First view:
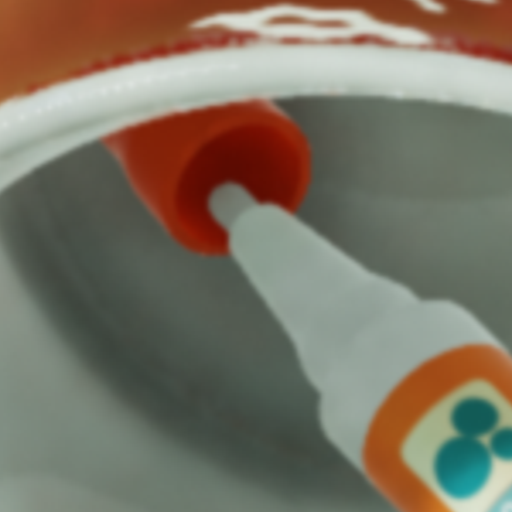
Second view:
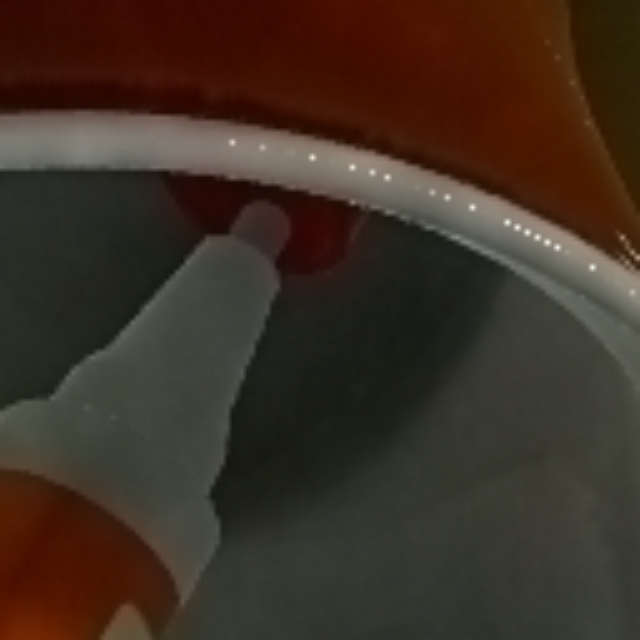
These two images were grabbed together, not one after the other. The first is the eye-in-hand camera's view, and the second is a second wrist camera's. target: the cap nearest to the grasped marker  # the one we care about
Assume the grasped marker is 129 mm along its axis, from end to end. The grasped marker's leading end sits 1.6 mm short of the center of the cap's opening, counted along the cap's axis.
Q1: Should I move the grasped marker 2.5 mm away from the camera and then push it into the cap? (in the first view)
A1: Not yet. Swing the grasped marker's rear end 2° away from the camera, pivoting on its leading end. Then make that move, and push it straight in.

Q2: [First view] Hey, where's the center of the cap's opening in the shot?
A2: (239, 185)

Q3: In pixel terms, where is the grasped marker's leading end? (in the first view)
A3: (222, 195)

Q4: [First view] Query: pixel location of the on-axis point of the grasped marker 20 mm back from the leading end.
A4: (366, 343)

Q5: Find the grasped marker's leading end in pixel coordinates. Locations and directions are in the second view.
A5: (272, 213)

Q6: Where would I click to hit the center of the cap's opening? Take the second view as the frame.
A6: (251, 201)

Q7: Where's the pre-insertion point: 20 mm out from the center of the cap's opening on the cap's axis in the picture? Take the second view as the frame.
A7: (111, 407)

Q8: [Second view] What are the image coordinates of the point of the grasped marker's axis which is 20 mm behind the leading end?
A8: (140, 428)

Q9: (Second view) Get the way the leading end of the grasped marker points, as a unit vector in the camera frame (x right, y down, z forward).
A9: [0.45, -0.72, 0.53]

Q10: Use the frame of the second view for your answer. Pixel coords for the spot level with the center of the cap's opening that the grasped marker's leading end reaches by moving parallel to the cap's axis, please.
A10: (282, 197)

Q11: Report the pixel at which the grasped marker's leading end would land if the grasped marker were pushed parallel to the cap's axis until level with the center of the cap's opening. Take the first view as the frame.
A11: (210, 183)
